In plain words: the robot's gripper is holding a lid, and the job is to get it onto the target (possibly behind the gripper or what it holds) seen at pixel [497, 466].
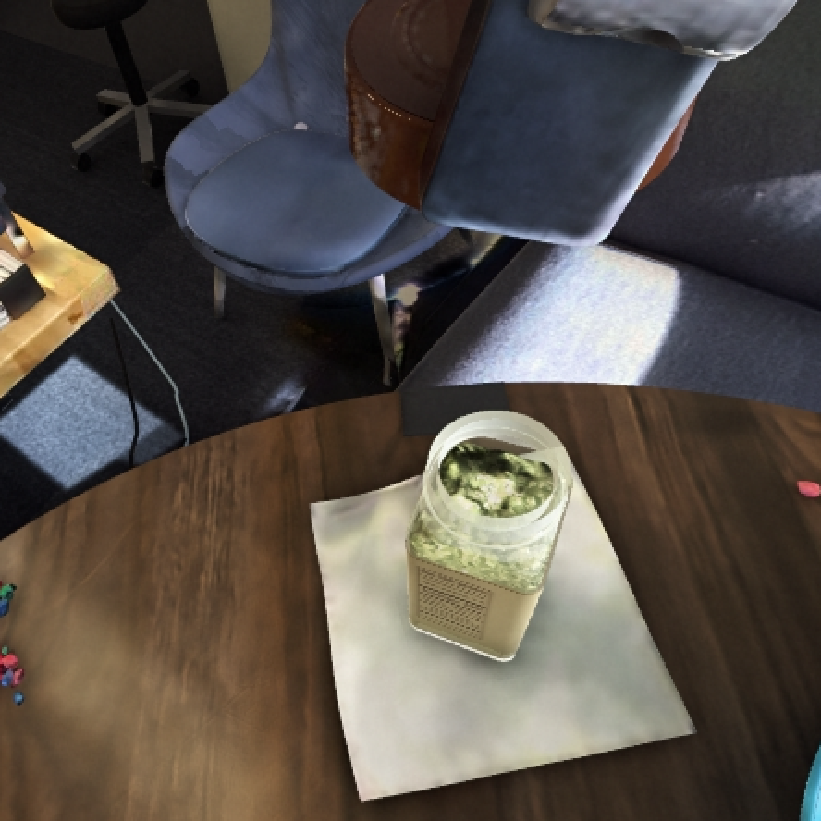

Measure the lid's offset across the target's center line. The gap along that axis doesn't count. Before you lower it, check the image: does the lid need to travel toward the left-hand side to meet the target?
No

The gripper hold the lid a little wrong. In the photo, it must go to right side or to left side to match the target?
Right side

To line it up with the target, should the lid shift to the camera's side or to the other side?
the other side
